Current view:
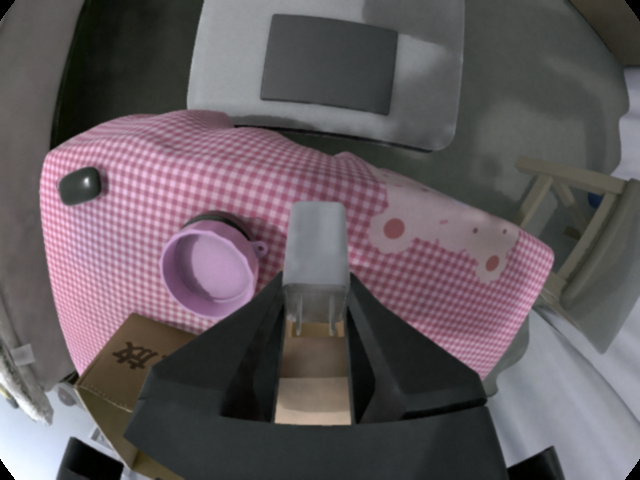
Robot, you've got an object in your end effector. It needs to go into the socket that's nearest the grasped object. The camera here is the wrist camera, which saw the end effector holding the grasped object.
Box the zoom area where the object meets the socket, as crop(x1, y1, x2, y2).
crop(190, 150, 420, 380)
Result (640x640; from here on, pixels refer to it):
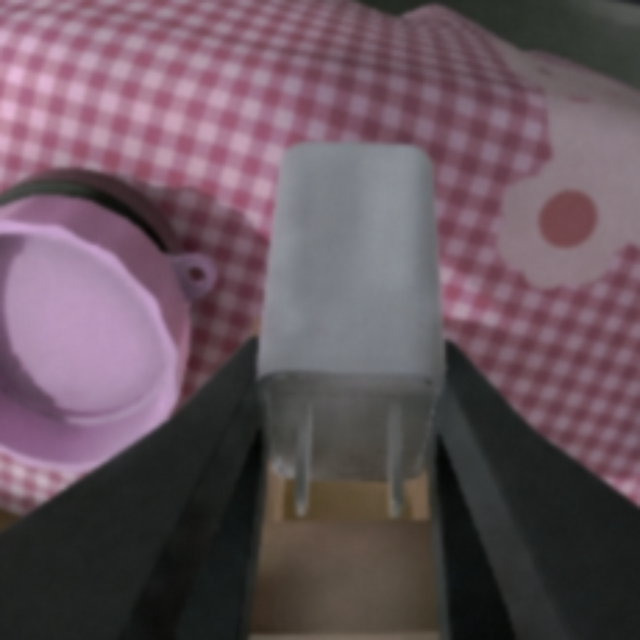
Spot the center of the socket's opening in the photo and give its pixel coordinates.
(348, 443)
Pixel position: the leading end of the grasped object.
(350, 374)
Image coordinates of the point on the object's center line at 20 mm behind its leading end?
(352, 317)
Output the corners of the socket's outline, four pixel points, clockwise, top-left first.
(282, 383), (409, 382), (434, 518), (269, 521)
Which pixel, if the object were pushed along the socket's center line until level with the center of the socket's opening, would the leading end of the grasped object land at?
(349, 443)
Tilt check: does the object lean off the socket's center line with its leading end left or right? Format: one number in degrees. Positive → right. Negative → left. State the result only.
-1
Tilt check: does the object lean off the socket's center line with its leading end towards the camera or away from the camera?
Away
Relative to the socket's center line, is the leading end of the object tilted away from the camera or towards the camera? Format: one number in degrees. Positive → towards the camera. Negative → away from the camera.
-30
